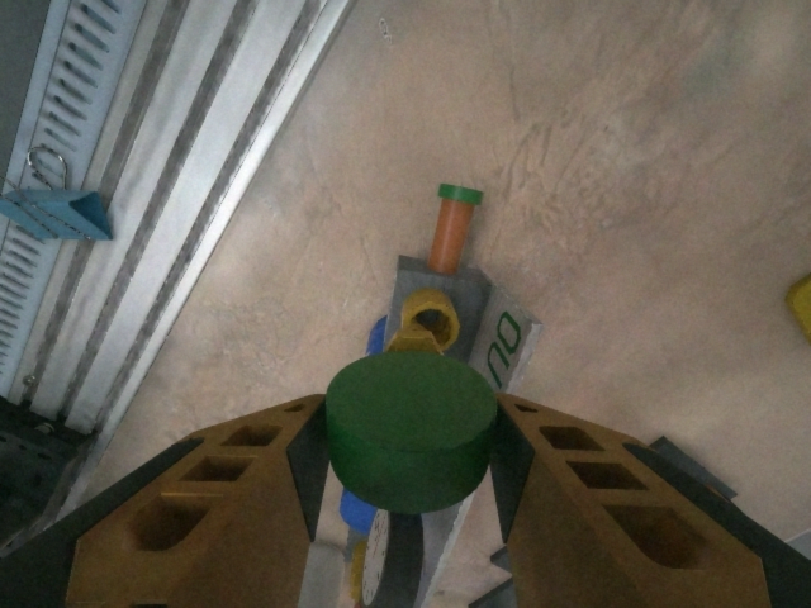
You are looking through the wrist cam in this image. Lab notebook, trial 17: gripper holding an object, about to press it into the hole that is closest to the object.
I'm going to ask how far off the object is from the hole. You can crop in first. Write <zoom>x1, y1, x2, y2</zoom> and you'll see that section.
<zoom>360, 300, 500, 440</zoom>
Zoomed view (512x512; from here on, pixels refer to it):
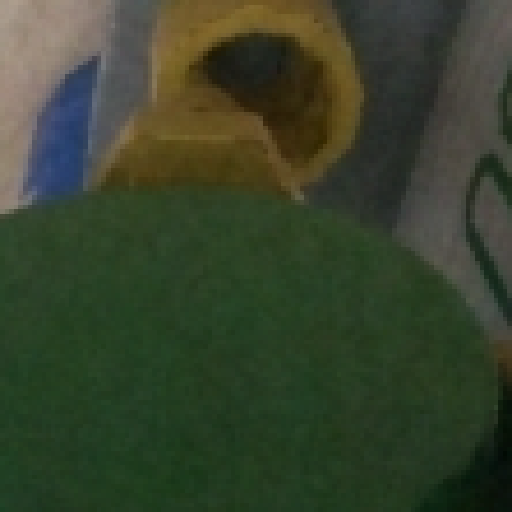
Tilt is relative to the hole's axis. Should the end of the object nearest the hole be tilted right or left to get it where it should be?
left
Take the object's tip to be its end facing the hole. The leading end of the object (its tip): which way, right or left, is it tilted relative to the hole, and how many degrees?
Right, 3°
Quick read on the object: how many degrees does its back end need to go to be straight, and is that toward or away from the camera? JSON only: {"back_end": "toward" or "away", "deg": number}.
{"back_end": "away", "deg": 6}
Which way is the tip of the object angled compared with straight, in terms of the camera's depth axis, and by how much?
Away from the camera, 6°
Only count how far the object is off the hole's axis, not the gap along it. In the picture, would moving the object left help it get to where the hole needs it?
No
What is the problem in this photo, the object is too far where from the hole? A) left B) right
A
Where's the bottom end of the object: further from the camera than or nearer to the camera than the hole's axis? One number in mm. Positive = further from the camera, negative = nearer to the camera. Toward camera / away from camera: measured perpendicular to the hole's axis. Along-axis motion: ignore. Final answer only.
1
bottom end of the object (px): [197, 132]
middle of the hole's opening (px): [258, 106]
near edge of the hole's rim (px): [248, 33]
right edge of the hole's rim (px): [336, 94]
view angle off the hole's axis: 28°
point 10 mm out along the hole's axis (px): [265, 141]
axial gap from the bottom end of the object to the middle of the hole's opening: 4 mm
